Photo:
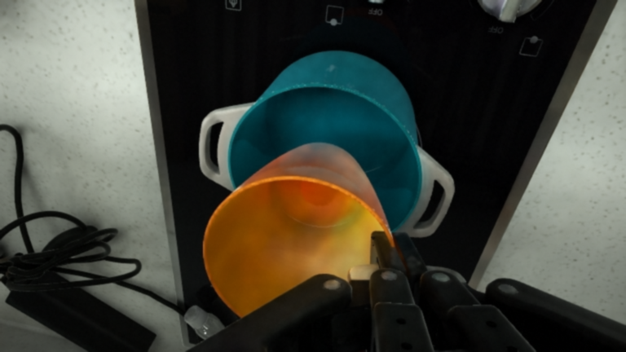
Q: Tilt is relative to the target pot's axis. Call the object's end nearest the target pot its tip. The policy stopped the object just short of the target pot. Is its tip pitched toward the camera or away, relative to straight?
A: Its tip is pitched away from the camera.
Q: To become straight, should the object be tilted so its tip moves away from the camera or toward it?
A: It should be tilted so its tip moves toward the camera.
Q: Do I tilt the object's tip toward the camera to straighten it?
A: Yes.
